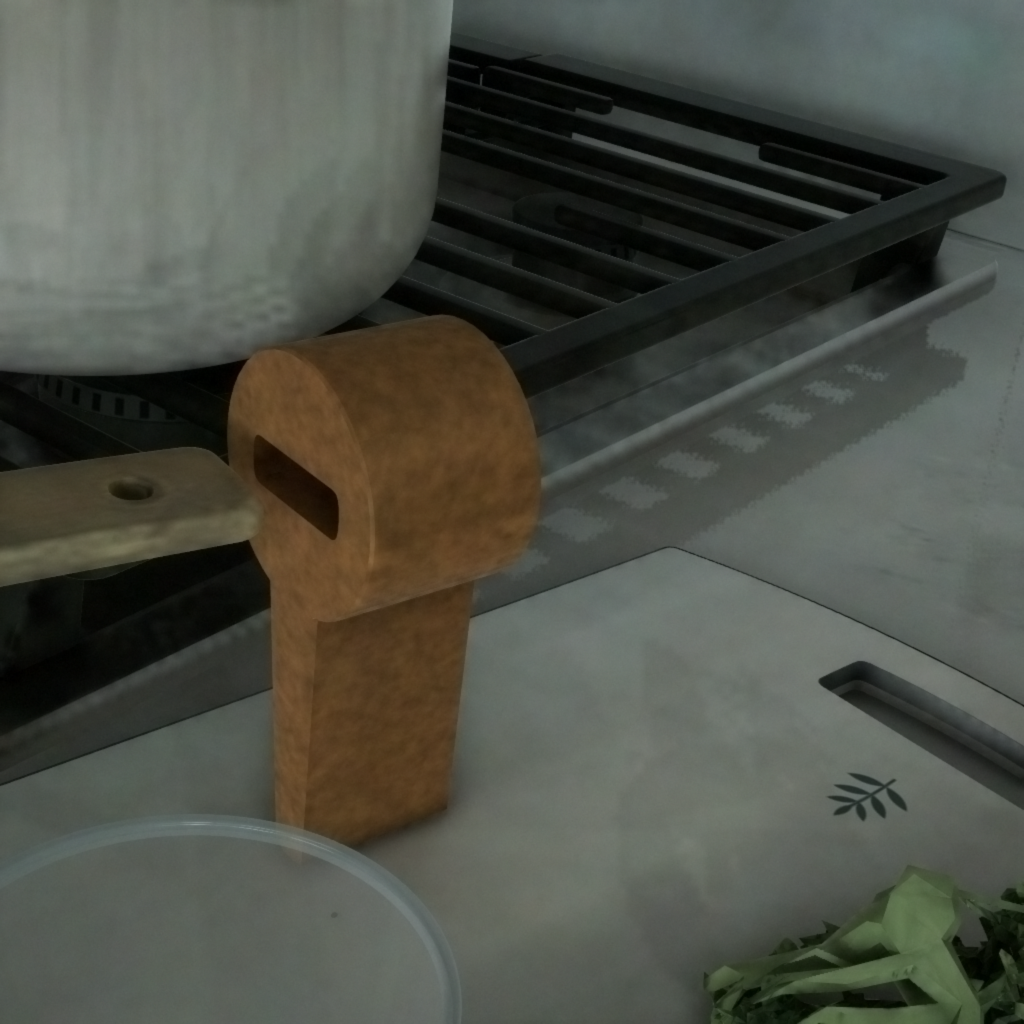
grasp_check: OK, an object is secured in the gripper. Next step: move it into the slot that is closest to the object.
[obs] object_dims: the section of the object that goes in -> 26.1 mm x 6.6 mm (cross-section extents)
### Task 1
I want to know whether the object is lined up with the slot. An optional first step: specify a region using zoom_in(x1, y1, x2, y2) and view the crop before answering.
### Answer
zoom_in(0, 250, 490, 740)
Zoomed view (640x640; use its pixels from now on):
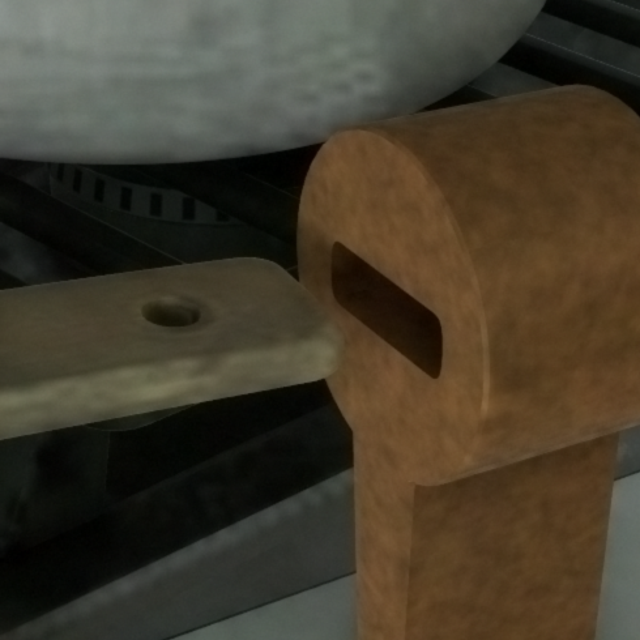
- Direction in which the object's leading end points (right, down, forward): [0.81, -0.16, 0.56]
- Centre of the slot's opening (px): [384, 308]

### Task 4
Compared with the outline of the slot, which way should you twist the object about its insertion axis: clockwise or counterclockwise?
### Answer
Twist it counterclockwise.

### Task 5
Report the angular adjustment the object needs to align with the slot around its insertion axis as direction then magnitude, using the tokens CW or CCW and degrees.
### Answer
CCW 3
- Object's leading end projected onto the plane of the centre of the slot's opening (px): [381, 295]
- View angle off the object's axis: 64°
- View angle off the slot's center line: 62°
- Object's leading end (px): [314, 311]

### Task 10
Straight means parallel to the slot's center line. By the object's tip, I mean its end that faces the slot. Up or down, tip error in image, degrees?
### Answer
Down 4°

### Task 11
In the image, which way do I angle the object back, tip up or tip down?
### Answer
Tip up
